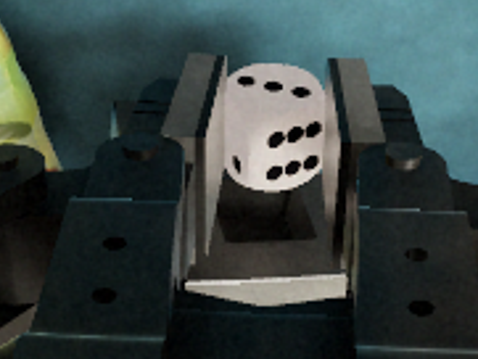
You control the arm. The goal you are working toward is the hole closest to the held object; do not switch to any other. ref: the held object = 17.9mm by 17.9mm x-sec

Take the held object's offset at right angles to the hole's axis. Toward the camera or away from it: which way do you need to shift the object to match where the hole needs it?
Toward

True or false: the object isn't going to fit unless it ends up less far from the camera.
True

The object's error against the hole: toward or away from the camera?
Away

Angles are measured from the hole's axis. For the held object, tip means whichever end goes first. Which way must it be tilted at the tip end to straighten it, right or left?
left

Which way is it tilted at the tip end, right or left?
right

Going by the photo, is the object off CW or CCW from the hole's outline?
It's off 13° CCW.

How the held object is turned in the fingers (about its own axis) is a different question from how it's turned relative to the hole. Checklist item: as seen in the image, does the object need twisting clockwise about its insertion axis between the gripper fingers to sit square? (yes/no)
Yes

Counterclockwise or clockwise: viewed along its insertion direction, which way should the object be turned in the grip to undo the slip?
It should be turned clockwise in the grip.

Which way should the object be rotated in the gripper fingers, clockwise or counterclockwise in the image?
Clockwise
